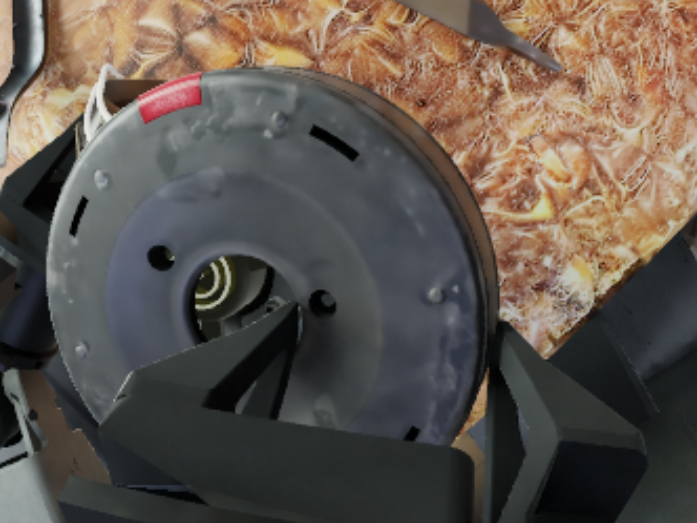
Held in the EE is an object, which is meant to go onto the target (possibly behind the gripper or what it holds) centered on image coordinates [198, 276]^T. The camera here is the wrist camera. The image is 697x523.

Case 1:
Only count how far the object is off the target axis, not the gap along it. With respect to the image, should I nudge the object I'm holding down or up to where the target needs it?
up
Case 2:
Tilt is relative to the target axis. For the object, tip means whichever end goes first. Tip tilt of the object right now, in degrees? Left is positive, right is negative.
-4°
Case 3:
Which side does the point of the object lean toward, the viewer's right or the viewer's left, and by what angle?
The viewer's right, 4°
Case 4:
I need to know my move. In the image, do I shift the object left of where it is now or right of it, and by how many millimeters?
Left of it, 30.8 mm
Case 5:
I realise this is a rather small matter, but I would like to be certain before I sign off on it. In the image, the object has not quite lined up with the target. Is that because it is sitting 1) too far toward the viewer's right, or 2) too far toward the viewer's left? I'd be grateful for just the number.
1
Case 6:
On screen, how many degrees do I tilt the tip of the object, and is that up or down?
2°, down
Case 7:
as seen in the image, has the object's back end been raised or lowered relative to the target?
it's been lowered.
